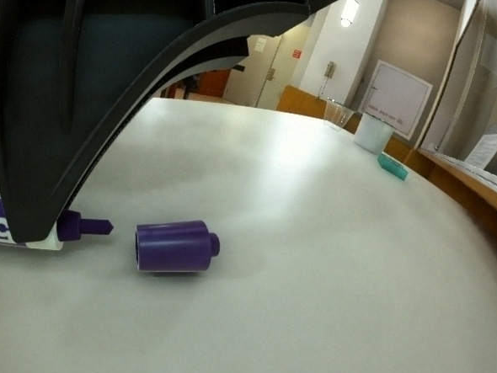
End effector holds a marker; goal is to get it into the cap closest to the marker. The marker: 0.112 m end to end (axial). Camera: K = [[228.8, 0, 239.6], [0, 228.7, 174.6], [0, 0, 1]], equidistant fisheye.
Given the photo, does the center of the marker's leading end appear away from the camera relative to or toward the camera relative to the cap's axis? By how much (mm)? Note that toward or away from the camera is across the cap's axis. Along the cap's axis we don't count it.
Can't tell exactly from this view: probably between 7 mm toward and 10 mm away. I'd look again from closer, or from another side.
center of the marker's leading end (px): (114, 227)
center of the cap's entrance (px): (136, 248)
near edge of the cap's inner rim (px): (138, 248)
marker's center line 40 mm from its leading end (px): (7, 220)
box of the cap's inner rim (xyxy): [135, 231, 138, 265]
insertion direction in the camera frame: [0.87, 0.06, 0.50]
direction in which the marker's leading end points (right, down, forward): [0.86, 0.07, 0.51]
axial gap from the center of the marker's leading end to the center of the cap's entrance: 7 mm
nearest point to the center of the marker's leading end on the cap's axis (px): (114, 248)
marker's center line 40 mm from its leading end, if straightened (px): (7, 220)
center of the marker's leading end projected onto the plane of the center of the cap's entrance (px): (135, 227)
